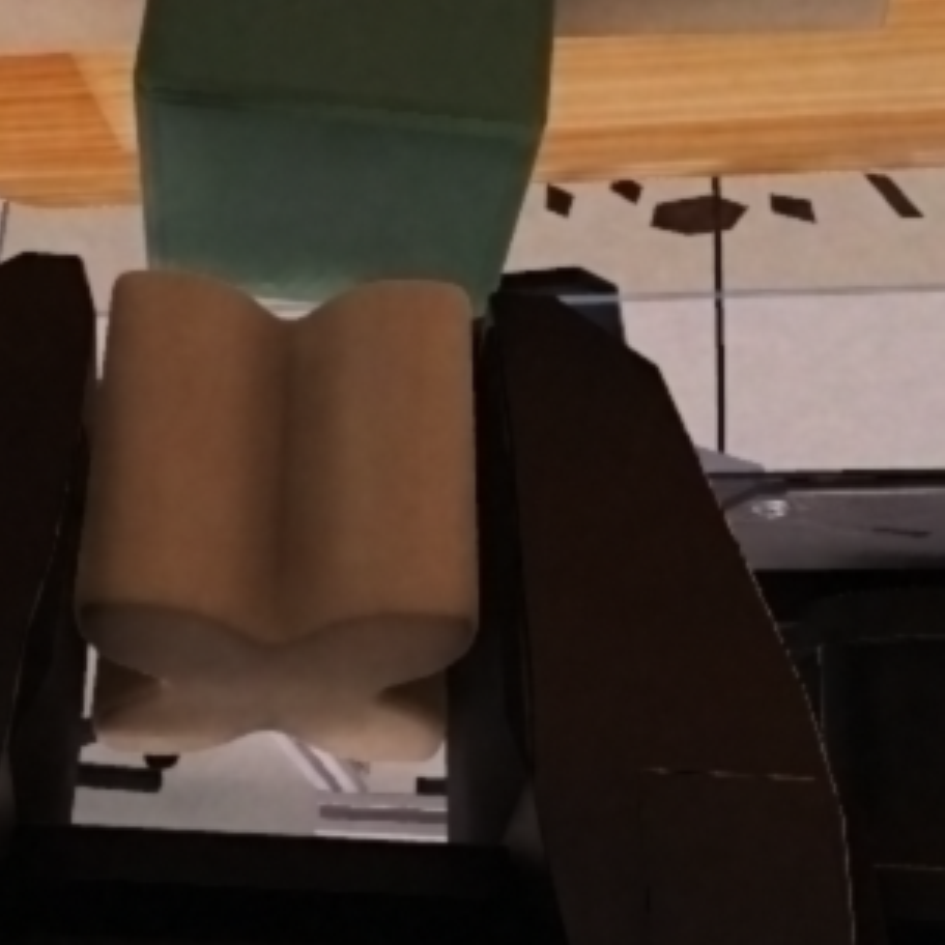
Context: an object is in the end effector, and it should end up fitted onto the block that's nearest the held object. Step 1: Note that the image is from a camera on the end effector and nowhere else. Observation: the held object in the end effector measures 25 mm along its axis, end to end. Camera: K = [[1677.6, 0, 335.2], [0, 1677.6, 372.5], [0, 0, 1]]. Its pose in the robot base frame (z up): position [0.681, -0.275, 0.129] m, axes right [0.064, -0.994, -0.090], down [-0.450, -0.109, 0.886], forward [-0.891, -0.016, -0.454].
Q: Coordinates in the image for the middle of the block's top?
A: [325, 221]
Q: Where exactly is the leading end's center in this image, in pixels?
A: [287, 370]
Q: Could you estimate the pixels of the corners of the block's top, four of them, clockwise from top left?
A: [129, 86], [544, 133], [484, 331], [145, 293]
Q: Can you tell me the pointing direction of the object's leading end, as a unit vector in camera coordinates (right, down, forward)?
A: [0.02, -0.83, 0.56]
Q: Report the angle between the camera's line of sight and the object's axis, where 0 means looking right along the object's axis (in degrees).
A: 56
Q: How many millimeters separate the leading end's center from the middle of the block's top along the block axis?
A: 13.2 mm
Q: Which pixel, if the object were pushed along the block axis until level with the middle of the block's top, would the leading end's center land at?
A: [304, 217]
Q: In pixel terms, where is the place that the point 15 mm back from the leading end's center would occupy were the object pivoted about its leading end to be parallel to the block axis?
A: [264, 564]
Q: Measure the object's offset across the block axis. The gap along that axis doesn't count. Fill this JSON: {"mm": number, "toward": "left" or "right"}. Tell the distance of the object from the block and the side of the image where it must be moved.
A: {"mm": 1.6, "toward": "right"}
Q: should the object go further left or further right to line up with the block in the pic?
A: further right
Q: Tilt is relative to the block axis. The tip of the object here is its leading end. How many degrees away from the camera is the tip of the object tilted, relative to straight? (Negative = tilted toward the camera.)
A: 7°
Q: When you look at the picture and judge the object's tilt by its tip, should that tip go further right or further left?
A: The tip should go further right.
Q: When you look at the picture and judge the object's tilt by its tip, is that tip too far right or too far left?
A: The tip is too far left.
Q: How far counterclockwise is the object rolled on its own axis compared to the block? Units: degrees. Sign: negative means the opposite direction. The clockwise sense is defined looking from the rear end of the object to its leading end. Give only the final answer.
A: 1
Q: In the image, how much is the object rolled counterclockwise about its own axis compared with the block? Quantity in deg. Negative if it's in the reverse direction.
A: 1
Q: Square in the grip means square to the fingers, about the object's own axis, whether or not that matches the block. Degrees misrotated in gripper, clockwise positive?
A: -2°
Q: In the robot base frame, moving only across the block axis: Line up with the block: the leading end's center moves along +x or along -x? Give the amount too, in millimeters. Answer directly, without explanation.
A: 0.2 mm -x
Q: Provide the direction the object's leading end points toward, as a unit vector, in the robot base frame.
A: [-0.13, 0.06, -0.99]
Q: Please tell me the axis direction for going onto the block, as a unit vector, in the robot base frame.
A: [0.00, 0.00, -1.00]
